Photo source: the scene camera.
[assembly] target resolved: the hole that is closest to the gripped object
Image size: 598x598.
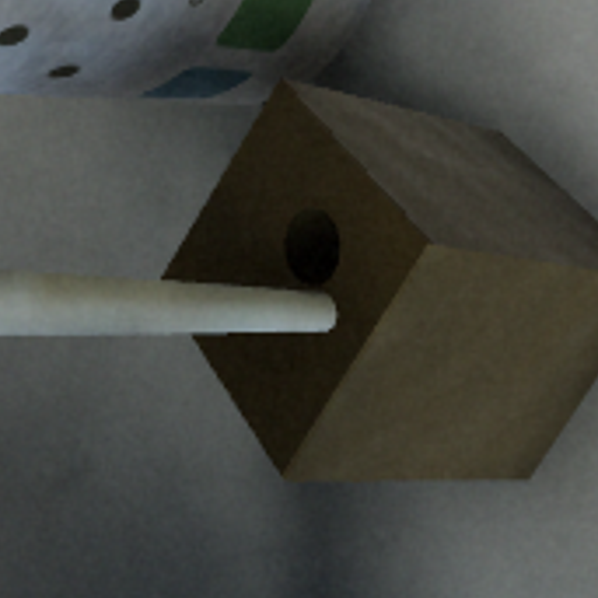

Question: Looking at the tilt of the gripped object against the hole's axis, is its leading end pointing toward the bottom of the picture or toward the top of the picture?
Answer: up
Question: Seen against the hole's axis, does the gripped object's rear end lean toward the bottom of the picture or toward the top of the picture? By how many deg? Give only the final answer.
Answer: down, 3°
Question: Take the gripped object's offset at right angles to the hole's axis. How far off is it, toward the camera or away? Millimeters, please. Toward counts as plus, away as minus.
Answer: +5 mm
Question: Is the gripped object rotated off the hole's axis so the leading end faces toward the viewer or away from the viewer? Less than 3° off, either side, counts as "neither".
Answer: toward
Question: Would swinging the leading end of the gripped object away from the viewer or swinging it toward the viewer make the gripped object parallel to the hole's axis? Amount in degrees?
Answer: away, 5°
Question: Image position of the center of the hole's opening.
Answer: (311, 246)
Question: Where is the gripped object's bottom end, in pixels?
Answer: (326, 311)
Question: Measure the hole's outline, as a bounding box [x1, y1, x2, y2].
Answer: [284, 207, 340, 286]
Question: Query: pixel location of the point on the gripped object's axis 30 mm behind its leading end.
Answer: (71, 303)
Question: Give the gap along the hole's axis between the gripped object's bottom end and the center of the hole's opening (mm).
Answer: 3 mm
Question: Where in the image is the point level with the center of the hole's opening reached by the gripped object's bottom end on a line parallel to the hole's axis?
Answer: (349, 314)
